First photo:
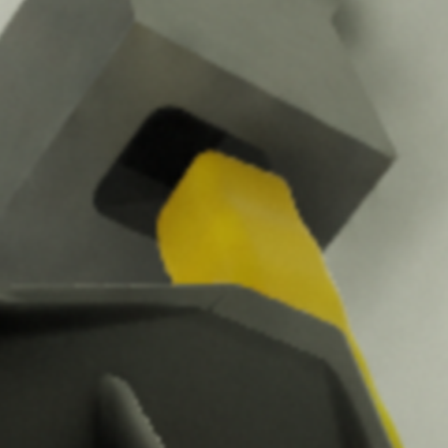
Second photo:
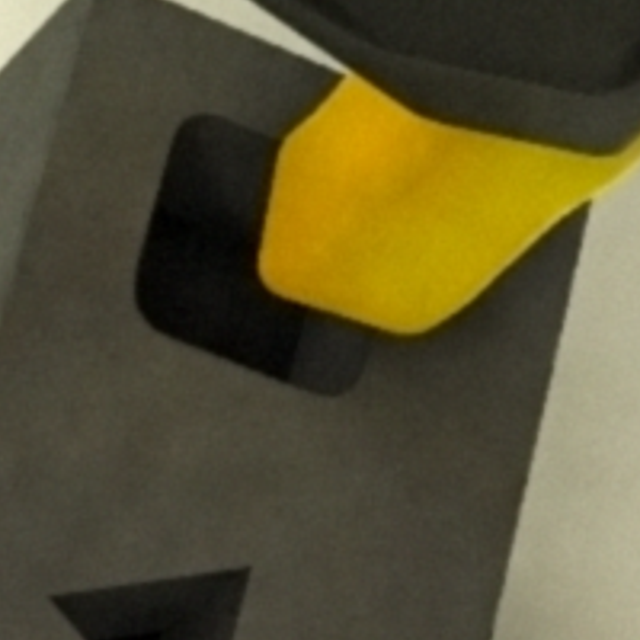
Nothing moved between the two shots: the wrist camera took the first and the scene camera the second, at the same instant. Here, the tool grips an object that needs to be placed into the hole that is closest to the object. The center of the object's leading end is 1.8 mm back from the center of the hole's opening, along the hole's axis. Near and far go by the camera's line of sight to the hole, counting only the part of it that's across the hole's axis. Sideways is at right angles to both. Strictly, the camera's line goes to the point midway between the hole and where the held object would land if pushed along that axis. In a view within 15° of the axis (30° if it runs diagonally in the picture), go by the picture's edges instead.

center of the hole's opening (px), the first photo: (181, 182)
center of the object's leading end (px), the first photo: (219, 194)
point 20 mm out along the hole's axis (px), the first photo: (211, 287)
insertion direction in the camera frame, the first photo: [-0.19, -0.41, 0.89]
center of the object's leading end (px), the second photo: (337, 245)
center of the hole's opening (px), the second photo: (268, 255)
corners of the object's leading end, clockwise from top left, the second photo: (269, 142), (428, 196), (406, 348), (244, 295)
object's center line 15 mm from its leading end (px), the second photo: (446, 159)
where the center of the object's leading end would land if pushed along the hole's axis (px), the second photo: (325, 255)
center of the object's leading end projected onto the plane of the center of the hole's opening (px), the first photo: (216, 185)
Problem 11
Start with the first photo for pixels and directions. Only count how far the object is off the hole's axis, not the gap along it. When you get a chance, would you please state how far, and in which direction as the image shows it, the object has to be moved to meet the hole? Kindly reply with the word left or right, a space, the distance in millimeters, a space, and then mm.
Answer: left 4 mm
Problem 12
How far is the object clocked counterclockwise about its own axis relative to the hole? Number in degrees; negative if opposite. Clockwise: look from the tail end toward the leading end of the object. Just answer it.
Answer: +5
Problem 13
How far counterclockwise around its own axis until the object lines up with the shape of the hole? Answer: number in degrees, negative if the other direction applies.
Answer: -5
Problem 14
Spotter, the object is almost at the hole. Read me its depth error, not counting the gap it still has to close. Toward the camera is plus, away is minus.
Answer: -2 mm
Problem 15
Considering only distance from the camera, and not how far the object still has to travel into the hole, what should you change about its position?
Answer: Move it closer to the camera
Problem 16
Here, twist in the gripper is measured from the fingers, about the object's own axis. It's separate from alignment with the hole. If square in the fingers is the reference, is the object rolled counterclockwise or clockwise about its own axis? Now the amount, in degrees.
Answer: clockwise, 2°
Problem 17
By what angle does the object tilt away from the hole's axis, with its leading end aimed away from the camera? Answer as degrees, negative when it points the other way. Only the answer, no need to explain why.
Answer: -1
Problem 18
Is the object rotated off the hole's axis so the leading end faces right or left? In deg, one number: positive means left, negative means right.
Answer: +1
